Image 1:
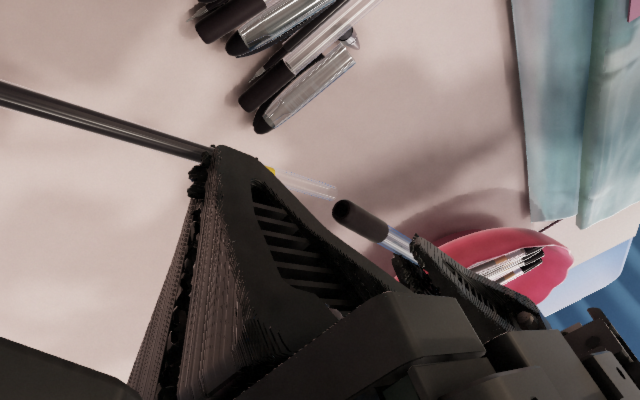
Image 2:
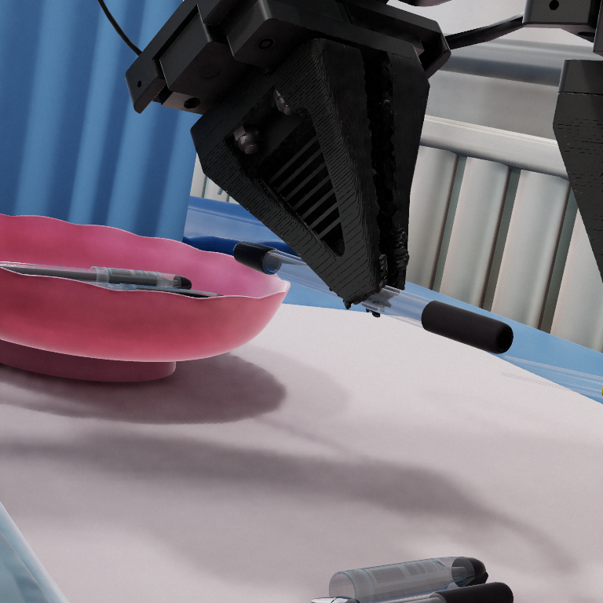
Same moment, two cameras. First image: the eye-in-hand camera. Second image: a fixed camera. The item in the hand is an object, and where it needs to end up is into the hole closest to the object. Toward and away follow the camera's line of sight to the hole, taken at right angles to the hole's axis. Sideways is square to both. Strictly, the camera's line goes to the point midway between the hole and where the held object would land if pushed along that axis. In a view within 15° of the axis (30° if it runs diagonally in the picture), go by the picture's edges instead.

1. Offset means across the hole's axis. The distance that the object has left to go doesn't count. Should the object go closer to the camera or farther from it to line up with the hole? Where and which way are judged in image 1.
Closer
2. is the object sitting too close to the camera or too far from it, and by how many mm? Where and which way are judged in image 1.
too far from the camera, 6 mm
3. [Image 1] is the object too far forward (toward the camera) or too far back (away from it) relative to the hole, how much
too far back, 6 mm
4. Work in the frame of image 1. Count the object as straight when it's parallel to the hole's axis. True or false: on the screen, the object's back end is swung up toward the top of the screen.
False
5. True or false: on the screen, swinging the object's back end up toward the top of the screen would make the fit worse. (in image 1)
False
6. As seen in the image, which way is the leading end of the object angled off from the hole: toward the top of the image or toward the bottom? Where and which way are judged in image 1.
top
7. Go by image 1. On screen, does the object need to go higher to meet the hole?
No
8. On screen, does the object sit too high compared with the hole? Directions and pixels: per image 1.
Yes
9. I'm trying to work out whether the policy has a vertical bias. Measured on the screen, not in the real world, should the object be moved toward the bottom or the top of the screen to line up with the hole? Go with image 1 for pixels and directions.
Bottom
